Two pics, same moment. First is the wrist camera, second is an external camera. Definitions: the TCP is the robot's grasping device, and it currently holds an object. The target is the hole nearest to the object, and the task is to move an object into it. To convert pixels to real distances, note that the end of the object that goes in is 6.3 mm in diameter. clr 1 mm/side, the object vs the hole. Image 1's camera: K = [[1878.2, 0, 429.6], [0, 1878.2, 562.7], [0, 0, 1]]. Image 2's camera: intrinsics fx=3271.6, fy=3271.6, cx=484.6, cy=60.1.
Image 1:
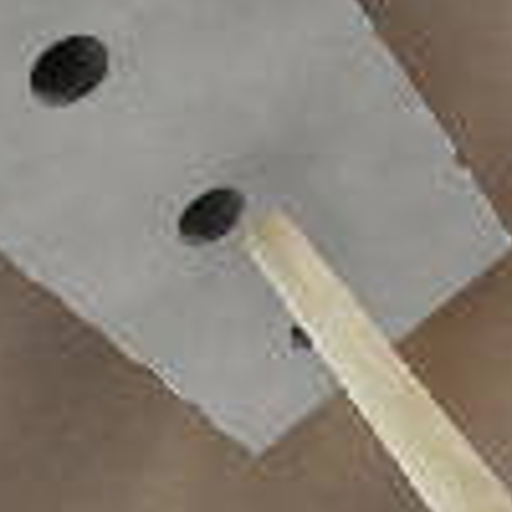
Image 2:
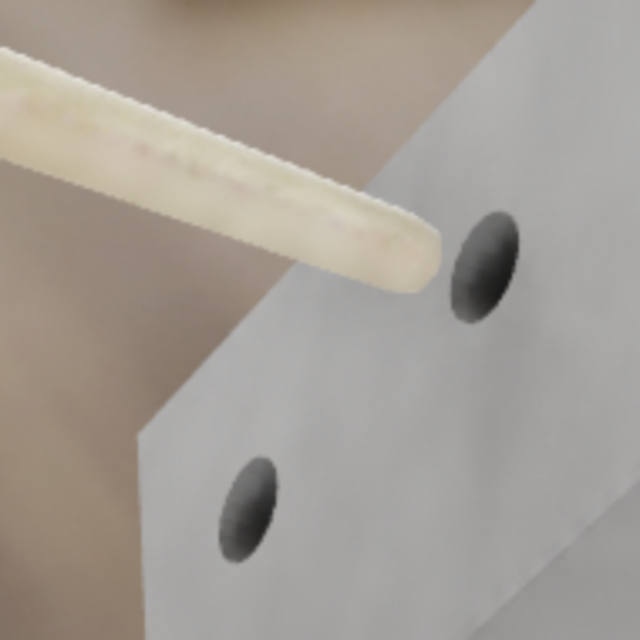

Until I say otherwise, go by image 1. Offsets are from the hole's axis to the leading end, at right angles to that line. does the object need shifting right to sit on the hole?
no
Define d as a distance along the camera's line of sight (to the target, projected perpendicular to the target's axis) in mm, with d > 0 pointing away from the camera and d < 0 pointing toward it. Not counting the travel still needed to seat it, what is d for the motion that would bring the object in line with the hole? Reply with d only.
2
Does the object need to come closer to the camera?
No.
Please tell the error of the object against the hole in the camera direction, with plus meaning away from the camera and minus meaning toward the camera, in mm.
-2 mm
